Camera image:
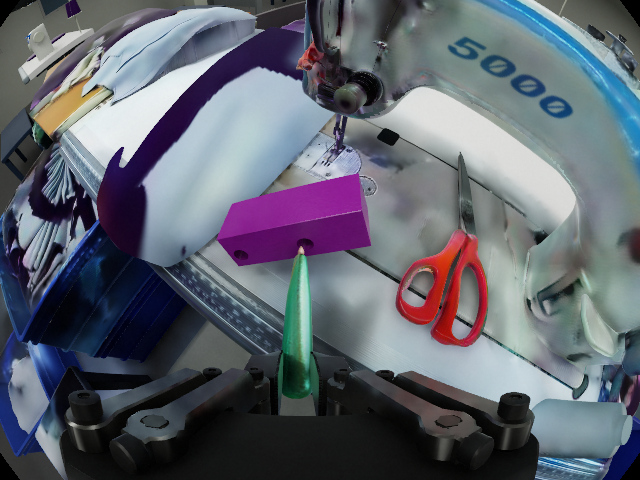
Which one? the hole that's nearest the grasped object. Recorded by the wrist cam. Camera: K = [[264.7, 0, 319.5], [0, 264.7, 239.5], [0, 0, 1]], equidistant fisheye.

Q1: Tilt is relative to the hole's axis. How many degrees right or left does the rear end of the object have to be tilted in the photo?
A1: 5° left.
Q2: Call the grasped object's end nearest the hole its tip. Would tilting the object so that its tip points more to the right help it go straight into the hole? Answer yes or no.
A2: yes
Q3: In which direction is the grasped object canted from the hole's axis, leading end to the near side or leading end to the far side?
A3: Near side
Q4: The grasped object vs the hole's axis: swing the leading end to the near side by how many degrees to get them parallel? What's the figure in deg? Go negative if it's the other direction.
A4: -7
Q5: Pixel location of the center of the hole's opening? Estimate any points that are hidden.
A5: (305, 244)
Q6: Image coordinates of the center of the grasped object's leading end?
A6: (301, 246)
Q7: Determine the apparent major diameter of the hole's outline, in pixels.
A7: 17
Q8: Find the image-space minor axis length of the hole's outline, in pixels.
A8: 11
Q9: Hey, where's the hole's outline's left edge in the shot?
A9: (296, 243)
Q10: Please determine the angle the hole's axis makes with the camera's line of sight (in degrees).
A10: 49
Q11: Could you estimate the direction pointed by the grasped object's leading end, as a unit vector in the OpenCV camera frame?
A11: [0.00, -0.82, 0.57]
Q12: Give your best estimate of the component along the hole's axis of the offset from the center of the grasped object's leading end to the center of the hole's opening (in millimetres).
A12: 2
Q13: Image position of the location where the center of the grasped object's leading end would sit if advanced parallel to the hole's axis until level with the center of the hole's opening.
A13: (301, 244)
